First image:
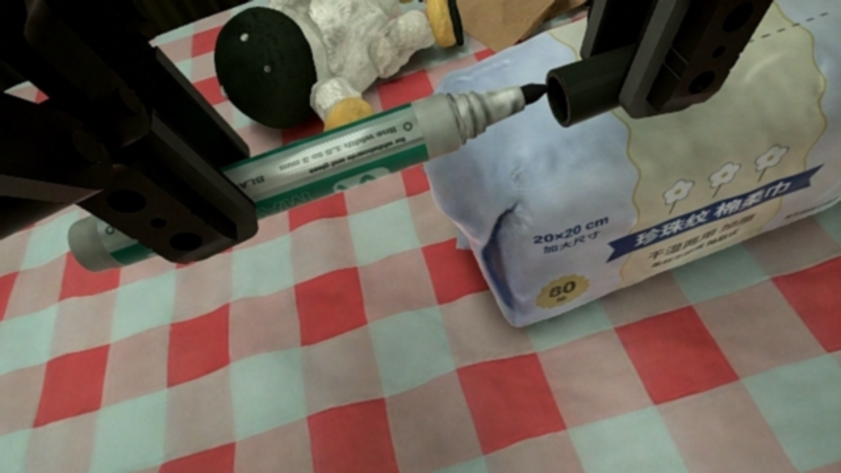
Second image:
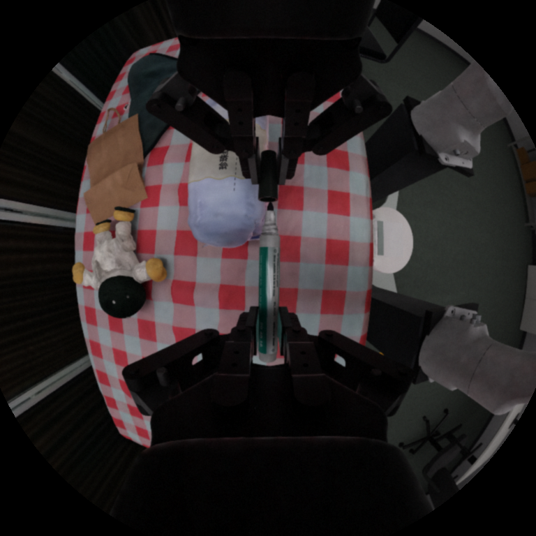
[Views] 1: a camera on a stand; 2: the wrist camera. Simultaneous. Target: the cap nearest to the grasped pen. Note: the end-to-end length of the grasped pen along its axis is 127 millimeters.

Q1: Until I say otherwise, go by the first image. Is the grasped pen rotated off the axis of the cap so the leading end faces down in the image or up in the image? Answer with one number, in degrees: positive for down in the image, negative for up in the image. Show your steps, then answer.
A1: Leading end at (547, 87)
50 mm back along its center line: (366, 150)
If it were straight, that would be at (367, 152)
The difference has a component of 2.0 px up in the image
At about 3.9 px/mm, that's 2.0 / 3.9 = 0.5 mm
Its tail end leans asin(0.5 / 50) = 1° that way, so its leading end points down in the image
So: 1

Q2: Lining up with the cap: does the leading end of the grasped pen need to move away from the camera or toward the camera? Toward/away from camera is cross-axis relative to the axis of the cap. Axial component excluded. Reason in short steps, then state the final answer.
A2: The first image: leading end at (547, 87), cap at (557, 99)
The second image: leading end at (270, 202), cap at (268, 199)
Let g be the gap along the axis, d the offset away from the first image's camera, and s the offset downward in the first image
s ≈ -3.9 mm
In the first image it looks 1.7 mm out along the axis: 0.94 g + 0.33 d = 1.7
In the second image it looks 1.9 mm across the axis (right is positive): -0.72 d + 0.7 s = 1.9
Solving: g = 4.1 mm, d = -6.4 mm
So: away

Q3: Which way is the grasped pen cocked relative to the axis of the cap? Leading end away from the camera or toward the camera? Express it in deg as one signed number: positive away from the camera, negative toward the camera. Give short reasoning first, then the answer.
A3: If it were straight, the grasped pen would be seen about 71° from end-on
It's seen about 71° from end-on
Its tail end leans 71 - 71 = 0°
So: 0
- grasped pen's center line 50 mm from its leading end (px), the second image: (269, 266)
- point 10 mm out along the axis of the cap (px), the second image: (267, 211)
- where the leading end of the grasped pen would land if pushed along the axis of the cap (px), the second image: (270, 197)
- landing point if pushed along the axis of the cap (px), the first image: (561, 82)

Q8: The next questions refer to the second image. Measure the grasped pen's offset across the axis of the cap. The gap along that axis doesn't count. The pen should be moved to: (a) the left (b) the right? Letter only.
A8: a
